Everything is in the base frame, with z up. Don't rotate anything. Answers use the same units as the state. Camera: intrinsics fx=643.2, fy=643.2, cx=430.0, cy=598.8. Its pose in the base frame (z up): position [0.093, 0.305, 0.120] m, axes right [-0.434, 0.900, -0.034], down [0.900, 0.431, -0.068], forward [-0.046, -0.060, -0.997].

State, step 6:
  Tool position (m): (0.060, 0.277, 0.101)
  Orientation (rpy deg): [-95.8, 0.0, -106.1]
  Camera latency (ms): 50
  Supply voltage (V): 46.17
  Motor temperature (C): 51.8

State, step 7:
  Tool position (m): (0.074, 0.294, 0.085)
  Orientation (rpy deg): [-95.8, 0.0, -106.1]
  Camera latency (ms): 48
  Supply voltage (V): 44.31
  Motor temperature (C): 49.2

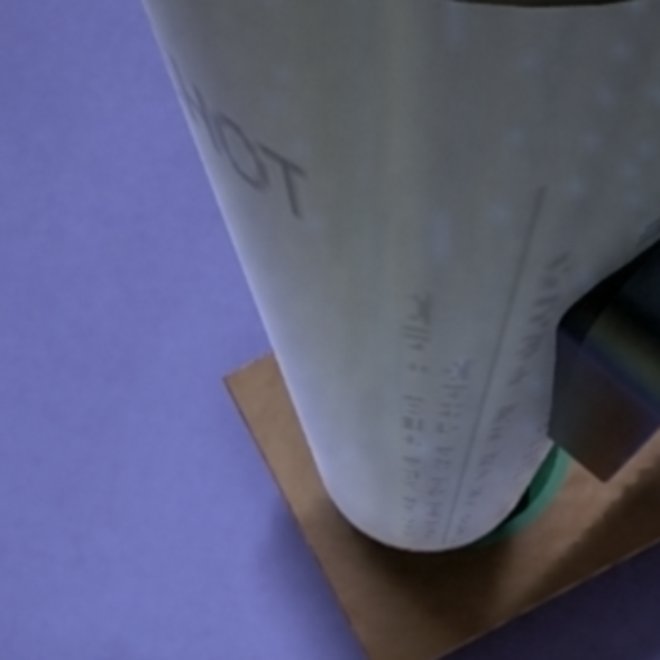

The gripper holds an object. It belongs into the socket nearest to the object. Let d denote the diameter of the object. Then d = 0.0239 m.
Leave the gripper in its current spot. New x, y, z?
(0.074, 0.294, 0.085)
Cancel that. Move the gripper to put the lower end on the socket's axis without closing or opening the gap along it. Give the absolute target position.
(0.068, 0.295, 0.085)
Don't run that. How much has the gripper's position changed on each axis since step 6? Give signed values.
(0.014, 0.017, -0.016)
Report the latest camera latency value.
48 ms
